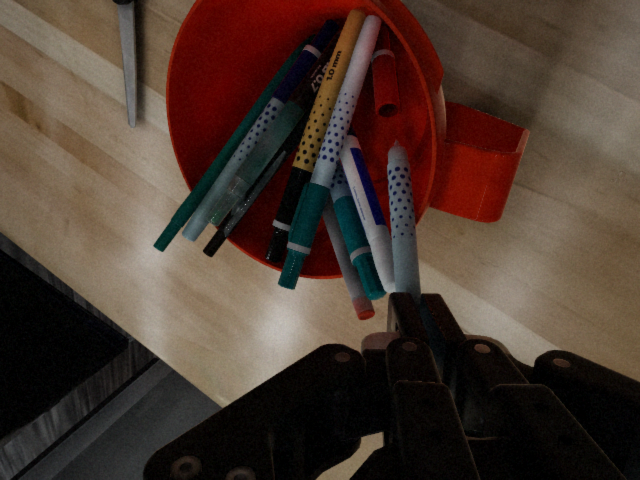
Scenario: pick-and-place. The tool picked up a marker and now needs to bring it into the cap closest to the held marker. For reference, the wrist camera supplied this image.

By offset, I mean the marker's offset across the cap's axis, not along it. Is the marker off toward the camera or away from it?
away
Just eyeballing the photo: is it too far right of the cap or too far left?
It's too far right.
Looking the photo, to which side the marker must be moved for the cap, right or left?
Left
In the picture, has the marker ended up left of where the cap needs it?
No
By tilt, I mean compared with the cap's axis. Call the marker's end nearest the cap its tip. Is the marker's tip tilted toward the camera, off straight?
No.
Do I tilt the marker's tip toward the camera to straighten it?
Yes.
